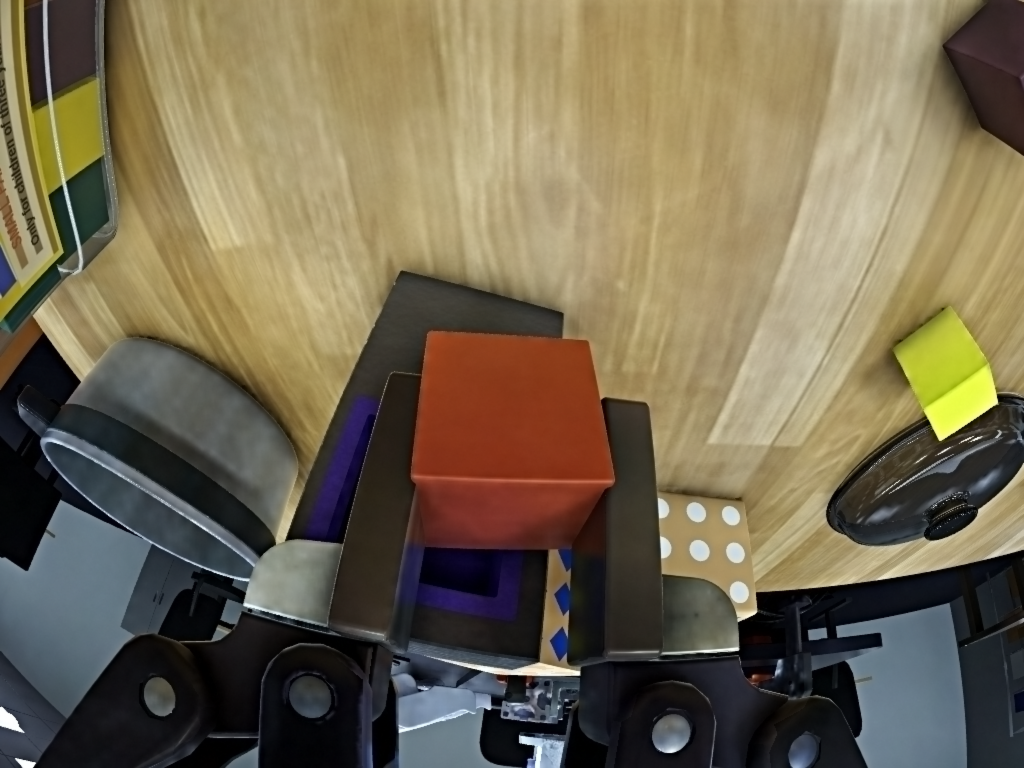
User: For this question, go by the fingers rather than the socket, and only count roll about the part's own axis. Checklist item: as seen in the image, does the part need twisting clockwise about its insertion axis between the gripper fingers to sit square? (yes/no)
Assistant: Yes
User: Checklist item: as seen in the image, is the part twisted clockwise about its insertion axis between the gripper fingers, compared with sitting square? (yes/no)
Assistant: No
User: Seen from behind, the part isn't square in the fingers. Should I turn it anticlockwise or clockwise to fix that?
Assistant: clockwise
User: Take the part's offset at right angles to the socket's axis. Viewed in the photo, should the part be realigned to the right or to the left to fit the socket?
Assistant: Left
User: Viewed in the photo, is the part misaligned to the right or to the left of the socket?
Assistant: Right
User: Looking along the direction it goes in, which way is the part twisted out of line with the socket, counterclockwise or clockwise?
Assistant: It's twisted 8.3° counterclockwise out of line.
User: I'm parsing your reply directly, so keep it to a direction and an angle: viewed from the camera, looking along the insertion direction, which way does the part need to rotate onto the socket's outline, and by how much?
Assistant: clockwise 8.3°
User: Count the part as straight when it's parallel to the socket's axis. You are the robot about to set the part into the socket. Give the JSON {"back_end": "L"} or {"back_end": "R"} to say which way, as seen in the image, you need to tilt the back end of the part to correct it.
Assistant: {"back_end": "R"}
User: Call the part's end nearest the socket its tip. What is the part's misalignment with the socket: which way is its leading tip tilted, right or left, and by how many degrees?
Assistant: Right, 7.6 degrees
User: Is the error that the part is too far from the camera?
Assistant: Yes
